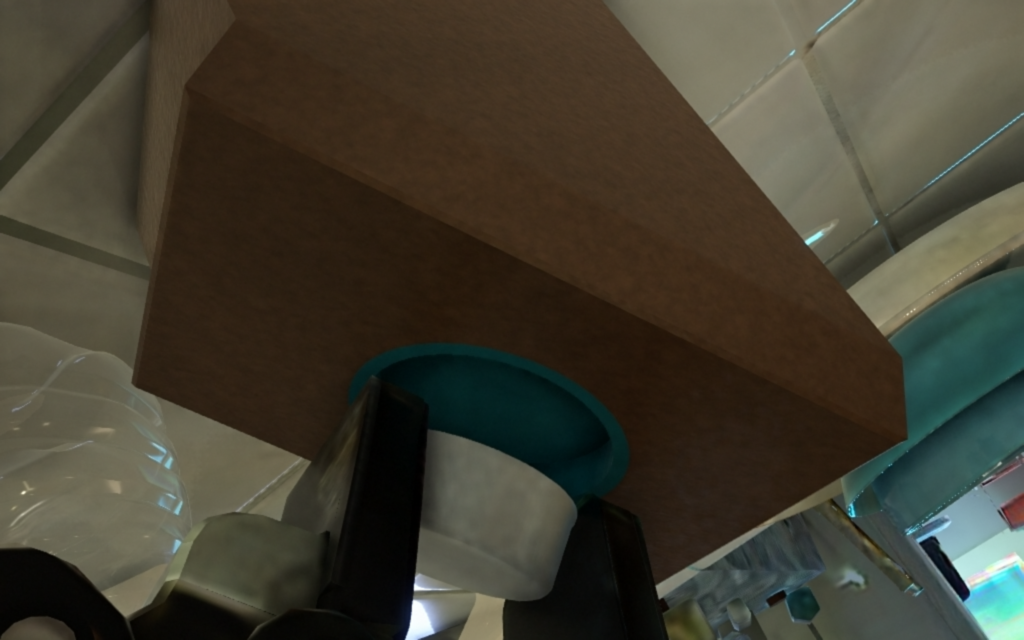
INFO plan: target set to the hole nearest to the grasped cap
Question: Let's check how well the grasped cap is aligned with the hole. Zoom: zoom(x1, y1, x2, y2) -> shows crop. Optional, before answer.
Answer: zoom(270, 180, 670, 580)
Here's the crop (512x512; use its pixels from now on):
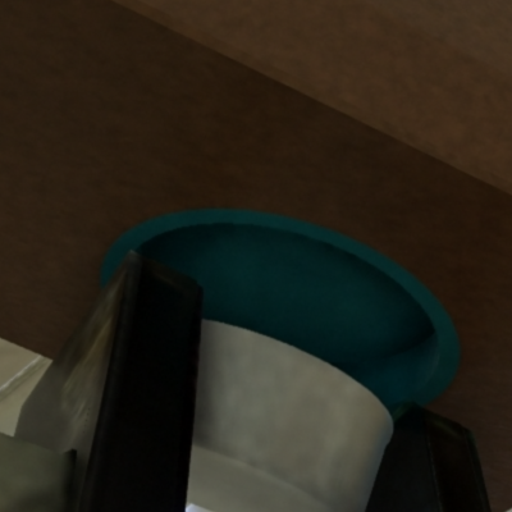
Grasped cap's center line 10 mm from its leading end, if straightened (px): (231, 474)
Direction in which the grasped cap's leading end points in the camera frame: [0.32, -0.82, 0.47]

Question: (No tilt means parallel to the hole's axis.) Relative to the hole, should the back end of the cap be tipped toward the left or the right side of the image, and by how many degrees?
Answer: Toward the right side, 4 degrees

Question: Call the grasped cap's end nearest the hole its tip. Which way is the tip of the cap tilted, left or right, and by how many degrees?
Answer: Right, 4 degrees
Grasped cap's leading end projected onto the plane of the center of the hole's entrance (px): (270, 341)

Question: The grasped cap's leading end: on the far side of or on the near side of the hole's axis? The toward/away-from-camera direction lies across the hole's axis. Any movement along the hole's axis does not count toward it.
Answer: Far side

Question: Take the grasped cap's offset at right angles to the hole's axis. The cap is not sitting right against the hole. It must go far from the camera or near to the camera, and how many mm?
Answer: Near to the camera, by 3.0 mm.
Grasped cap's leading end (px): (258, 382)

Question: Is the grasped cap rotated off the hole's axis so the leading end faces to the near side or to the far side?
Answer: Near side

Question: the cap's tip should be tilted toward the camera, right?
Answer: no
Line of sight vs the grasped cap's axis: 72°
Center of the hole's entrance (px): (276, 326)
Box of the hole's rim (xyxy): [120, 222, 439, 412]
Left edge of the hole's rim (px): (119, 280)
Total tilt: 12°
